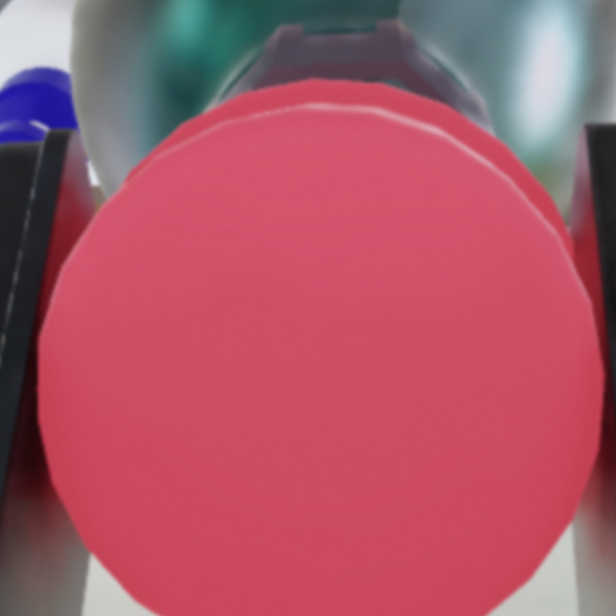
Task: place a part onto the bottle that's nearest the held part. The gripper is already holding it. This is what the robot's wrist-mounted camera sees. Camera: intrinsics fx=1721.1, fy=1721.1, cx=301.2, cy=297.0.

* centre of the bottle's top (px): (346, 216)
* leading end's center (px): (330, 339)
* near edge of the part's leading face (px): (343, 78)
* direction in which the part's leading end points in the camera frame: [0.05, -0.12, 0.99]
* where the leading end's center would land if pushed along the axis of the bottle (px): (337, 214)
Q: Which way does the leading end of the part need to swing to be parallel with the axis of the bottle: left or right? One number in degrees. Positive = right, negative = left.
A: -1
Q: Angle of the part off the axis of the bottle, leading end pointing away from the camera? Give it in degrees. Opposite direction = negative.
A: 13
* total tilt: 13°
